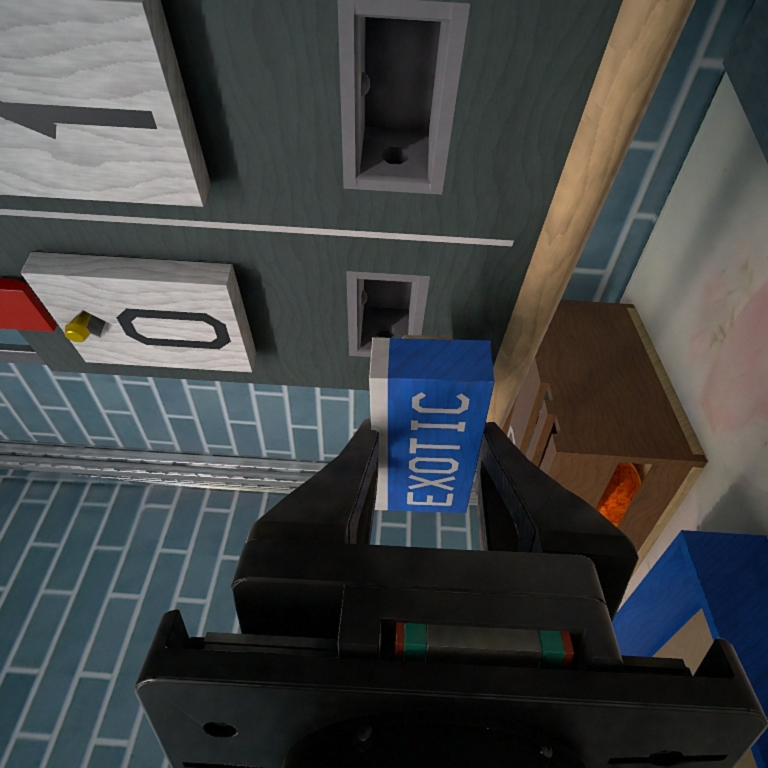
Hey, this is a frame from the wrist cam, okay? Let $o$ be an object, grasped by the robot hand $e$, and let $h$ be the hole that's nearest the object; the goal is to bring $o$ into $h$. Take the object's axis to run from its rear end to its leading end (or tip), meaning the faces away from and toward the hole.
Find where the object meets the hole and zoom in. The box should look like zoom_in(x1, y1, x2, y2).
zoom_in(290, 220, 600, 530)
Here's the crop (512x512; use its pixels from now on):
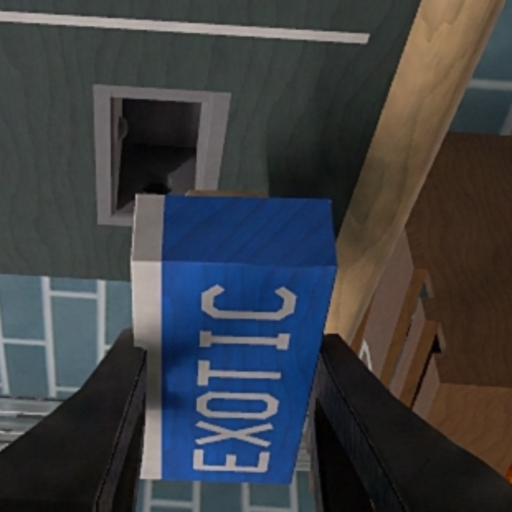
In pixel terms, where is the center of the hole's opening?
[157, 164]
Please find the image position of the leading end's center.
[222, 251]
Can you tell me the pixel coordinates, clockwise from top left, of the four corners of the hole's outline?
[112, 98], [210, 104], [196, 220], [113, 215]
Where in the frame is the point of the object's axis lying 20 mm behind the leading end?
[222, 324]
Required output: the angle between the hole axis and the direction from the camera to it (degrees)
52
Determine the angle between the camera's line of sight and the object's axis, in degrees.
48
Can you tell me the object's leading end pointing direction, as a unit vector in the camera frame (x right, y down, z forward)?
[0.04, -0.76, 0.65]
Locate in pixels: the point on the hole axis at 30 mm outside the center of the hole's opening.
[150, 278]
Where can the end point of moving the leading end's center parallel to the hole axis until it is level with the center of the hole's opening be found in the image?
[223, 180]
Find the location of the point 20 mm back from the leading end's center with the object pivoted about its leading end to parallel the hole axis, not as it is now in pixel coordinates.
[221, 332]
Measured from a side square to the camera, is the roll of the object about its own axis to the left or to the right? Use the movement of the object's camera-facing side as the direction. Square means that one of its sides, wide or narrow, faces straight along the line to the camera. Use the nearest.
right
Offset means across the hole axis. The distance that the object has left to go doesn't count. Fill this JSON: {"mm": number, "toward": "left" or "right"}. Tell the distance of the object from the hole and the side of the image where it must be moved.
{"mm": 15.0, "toward": "left"}
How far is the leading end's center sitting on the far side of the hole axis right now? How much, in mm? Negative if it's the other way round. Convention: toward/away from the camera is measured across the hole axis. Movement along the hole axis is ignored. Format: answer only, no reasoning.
5.0
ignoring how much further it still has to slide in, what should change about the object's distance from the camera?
make it closer
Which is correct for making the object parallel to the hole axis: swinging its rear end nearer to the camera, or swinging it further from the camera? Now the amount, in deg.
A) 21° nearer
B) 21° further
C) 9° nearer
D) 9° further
D
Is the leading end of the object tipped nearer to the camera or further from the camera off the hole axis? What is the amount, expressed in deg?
9° further
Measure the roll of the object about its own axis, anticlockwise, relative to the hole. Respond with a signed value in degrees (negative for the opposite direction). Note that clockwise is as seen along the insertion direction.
3
